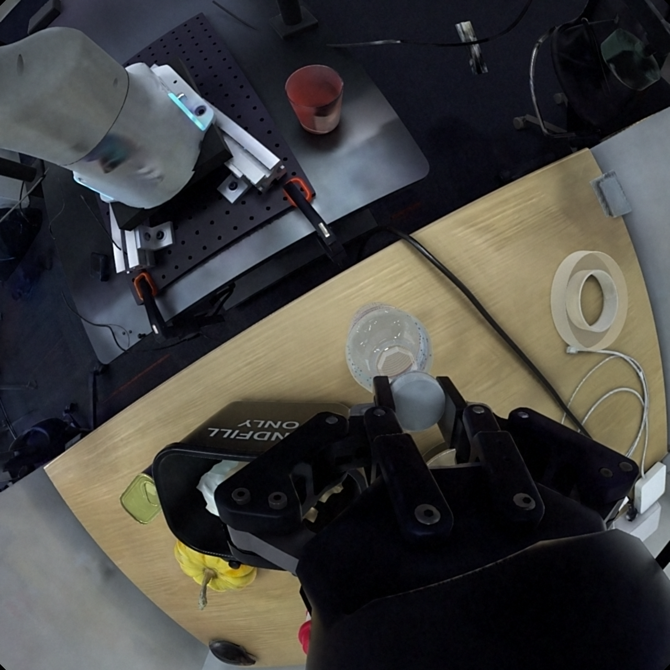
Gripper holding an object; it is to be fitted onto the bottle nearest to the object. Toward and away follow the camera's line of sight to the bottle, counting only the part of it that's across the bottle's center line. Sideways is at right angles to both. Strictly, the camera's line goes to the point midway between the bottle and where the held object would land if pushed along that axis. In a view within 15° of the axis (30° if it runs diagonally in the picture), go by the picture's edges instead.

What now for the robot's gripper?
Shift the object 8 mm towards the camera. Then slide it straight on.
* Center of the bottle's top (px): [398, 368]
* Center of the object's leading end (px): [413, 397]
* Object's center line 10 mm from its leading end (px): [417, 404]
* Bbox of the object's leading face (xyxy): [384, 369, 441, 423]
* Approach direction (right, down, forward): [0.06, -0.14, 0.99]
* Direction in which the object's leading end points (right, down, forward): [0.05, -0.13, 0.99]
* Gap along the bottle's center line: 33 mm
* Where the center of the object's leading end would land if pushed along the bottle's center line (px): [403, 379]
